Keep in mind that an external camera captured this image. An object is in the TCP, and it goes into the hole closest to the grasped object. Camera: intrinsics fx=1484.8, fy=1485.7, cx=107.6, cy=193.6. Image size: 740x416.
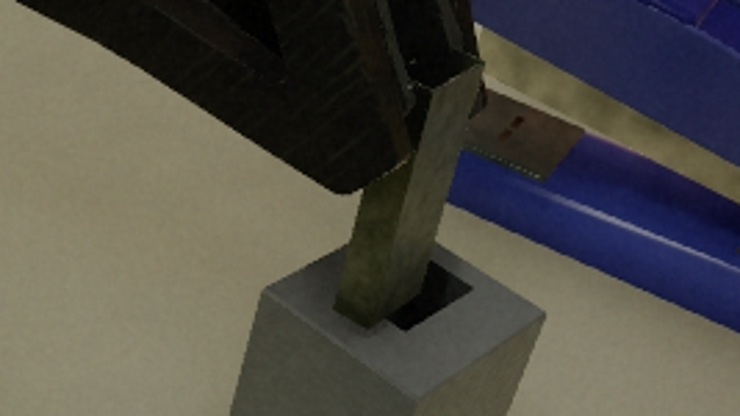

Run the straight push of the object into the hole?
No. Tilt the object's top 2° to the right, pivoting on its bottom. Roll it 4° clockwise, as seen from its top. Move the object 4.0 mm to the right and 6.3 mm away from the viewer. Then slide it straight in.
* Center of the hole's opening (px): (413, 291)
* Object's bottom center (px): (377, 301)
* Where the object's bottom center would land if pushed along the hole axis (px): (375, 308)
